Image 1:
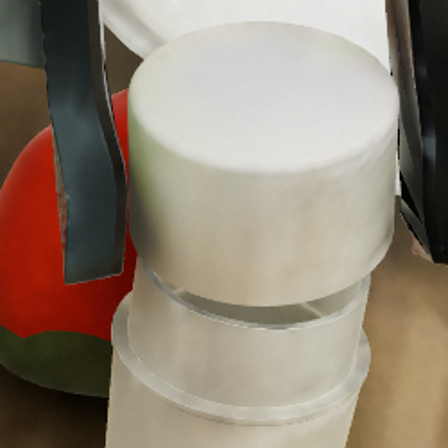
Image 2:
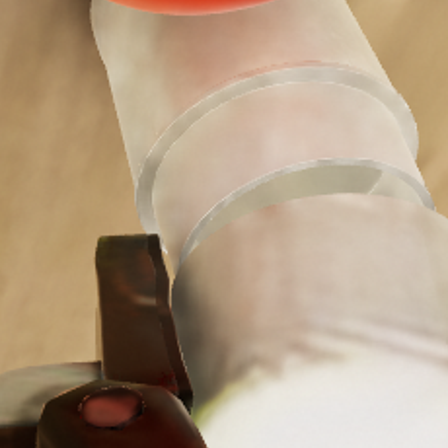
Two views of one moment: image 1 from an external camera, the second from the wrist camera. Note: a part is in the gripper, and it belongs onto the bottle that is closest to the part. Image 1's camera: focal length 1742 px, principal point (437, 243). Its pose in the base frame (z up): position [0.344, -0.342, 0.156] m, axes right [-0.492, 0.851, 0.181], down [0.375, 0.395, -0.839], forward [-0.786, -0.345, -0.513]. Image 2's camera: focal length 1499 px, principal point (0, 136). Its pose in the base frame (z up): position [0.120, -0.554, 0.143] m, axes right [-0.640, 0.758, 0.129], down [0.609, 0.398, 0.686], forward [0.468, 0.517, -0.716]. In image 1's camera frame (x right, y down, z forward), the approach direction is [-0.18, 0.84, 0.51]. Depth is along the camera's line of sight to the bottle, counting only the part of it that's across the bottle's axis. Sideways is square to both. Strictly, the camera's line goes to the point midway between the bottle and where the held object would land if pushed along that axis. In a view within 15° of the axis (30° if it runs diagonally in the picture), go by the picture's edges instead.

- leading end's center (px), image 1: (262, 221)
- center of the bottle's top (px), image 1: (255, 258)
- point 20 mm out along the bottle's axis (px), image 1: (277, 119)
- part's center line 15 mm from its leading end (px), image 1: (263, 121)
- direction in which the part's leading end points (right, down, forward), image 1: [-0.07, 0.79, 0.61]
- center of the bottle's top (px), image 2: (306, 255)
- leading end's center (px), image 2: (322, 289)
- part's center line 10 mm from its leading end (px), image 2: (336, 368)
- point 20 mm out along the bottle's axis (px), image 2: (361, 401)
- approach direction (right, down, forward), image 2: [-0.13, -0.69, 0.72]
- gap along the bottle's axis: 5.3 mm
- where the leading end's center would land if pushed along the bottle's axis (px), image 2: (308, 252)
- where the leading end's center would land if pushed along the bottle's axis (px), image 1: (256, 257)
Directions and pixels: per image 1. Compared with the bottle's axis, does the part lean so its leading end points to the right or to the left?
right
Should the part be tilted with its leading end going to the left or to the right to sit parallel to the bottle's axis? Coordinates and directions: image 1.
left
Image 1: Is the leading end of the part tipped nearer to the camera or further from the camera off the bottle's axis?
further
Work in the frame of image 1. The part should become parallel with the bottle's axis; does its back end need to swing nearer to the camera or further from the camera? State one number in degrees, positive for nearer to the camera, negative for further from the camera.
-6
